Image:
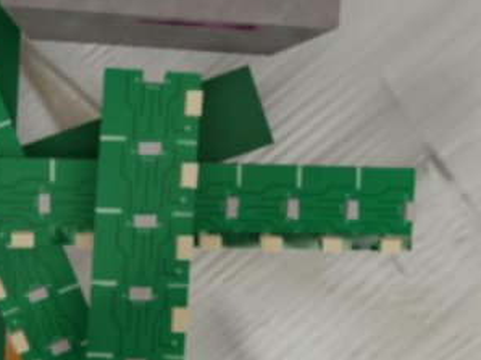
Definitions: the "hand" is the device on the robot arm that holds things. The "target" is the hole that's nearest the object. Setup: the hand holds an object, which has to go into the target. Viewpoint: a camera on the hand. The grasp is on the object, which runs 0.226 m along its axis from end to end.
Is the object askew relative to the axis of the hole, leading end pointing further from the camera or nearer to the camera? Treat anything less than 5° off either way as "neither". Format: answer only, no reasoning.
neither
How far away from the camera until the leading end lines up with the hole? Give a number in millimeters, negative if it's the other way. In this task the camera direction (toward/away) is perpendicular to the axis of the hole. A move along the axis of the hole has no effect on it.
-14.8
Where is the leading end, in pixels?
[153, 69]
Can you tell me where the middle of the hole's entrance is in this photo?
[198, 24]
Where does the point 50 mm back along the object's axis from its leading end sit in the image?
[144, 229]
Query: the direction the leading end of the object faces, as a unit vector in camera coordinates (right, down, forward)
[0.06, -1.00, 0.01]
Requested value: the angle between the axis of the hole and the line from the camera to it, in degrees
78°
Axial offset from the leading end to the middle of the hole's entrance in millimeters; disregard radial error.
11.5 mm
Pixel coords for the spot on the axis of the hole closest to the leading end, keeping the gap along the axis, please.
[195, 65]
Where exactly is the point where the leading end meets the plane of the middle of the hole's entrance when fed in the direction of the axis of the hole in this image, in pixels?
[155, 32]
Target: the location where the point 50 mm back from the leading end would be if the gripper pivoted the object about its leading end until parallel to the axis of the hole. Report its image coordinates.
[144, 228]
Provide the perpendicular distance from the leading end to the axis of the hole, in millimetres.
19.2 mm
